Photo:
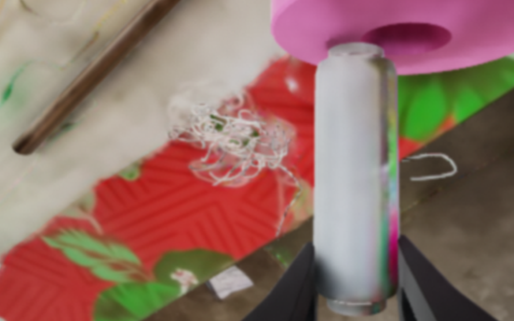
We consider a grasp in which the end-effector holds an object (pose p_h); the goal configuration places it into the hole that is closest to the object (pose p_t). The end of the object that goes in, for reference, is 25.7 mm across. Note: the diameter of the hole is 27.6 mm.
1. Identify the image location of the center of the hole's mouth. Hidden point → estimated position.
(404, 40)
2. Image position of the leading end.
(356, 52)
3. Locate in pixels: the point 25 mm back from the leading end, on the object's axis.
(356, 130)
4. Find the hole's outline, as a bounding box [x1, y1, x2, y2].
[359, 22, 452, 55]
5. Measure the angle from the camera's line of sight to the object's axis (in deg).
72
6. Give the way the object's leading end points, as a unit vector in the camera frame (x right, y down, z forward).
[0.00, -0.99, 0.10]
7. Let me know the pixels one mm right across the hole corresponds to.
3.3
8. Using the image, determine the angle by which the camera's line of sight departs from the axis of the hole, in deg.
70
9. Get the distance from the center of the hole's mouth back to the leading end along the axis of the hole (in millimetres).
2.3
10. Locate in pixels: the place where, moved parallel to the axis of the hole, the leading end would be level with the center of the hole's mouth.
(356, 45)
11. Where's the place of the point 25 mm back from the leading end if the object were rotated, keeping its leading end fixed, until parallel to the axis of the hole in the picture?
(355, 130)
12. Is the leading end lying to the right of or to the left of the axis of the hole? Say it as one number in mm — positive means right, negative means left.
-15.2
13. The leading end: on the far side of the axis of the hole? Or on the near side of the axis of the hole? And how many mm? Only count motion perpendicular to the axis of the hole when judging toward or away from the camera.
2.5 mm to the far side
